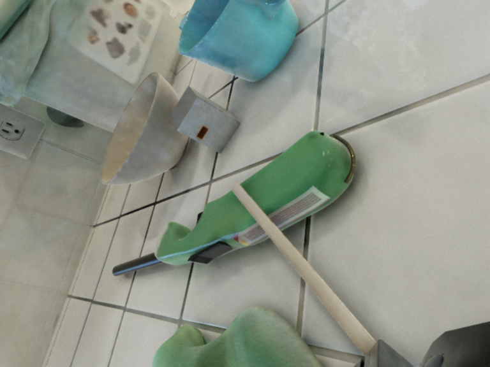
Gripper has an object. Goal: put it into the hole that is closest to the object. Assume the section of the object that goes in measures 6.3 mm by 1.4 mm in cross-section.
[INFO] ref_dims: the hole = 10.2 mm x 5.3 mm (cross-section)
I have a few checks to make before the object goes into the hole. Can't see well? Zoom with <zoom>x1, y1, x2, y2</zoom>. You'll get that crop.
<zoom>140, 100, 270, 230</zoom>
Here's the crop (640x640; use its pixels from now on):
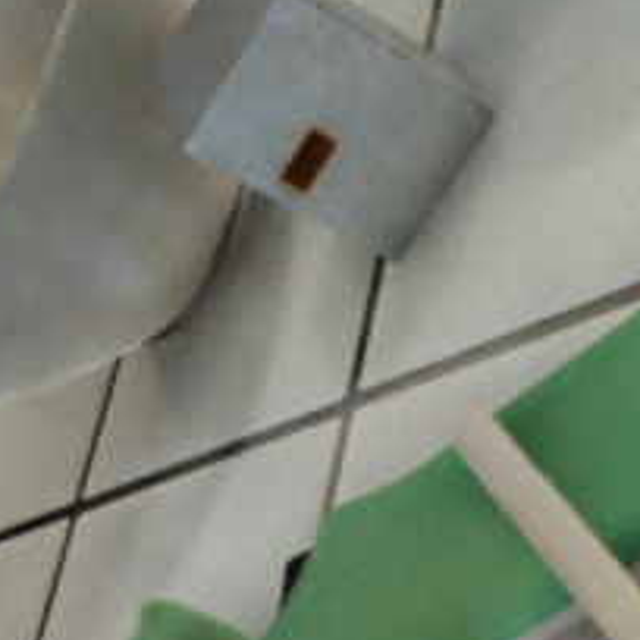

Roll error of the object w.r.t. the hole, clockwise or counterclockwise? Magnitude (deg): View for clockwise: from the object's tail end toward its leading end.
1 deg counterclockwise

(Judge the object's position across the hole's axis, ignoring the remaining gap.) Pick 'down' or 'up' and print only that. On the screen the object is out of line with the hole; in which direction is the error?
down

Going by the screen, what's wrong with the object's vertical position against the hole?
It's low
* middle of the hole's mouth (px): (308,161)
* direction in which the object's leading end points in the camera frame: [-0.43, -0.48, 0.76]
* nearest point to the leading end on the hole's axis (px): (476,410)
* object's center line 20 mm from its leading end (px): (534,505)
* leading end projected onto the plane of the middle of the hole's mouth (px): (298,167)
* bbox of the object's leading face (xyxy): [446, 397, 481, 442]

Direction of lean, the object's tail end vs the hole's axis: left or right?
right
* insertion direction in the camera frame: [-0.35, -0.48, 0.80]
